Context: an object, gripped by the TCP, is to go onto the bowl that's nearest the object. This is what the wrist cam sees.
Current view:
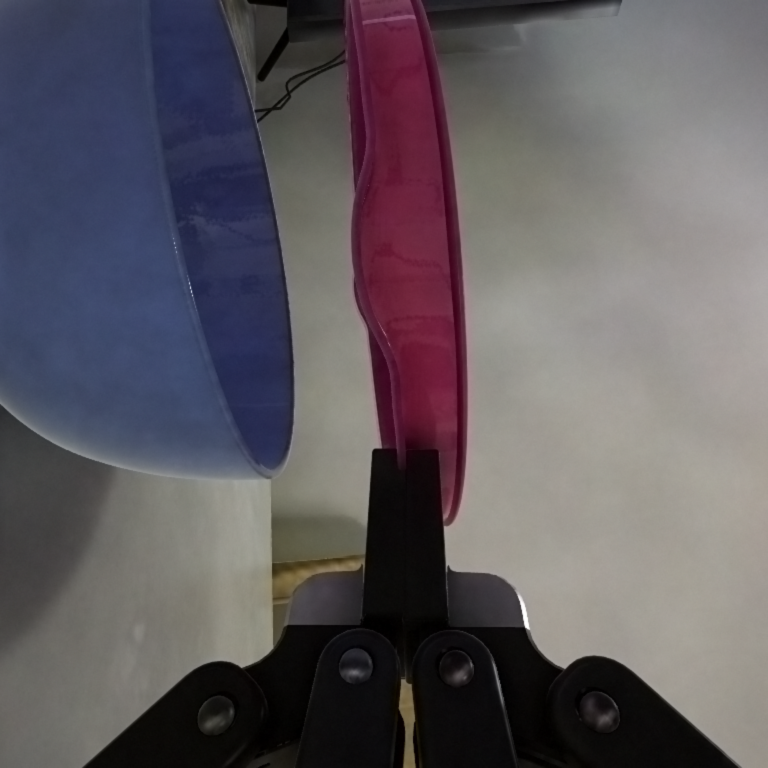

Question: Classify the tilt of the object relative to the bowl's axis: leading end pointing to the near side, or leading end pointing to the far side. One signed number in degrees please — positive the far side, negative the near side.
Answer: 0
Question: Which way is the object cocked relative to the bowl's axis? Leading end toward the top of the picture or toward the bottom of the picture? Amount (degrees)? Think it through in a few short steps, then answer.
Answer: Leading end at (351, 284)
20 mm back along its center line: (411, 278)
If it were straight, that would be at (411, 277)
The difference has a component of 1.6 px toward the bottom of the picture
At about 3.04 px/mm, that's 1.6 / 3.04 = 0.5 mm
Its rear end leans asin(0.5 / 20) = 1° that way, so its leading end points toward the top of the picture
So: 1° up
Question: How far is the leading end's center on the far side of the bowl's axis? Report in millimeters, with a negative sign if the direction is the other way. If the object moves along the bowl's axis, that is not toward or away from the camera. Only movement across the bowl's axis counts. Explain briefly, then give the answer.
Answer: Leading end at (351, 284), bowl at (250, 234)
Gap along the axis ≈ 28.8 mm
Pushed straight on, it lands at (265, 295)
Its miss has a component of 4.4 px to the far side
Scale that way ≈ 0.52 px/mm
Offset = 4.4 / 0.52 = 8.5 mm
So: 8.5
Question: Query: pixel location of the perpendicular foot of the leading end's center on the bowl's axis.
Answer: (343, 223)
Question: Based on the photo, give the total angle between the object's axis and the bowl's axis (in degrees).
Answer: 2
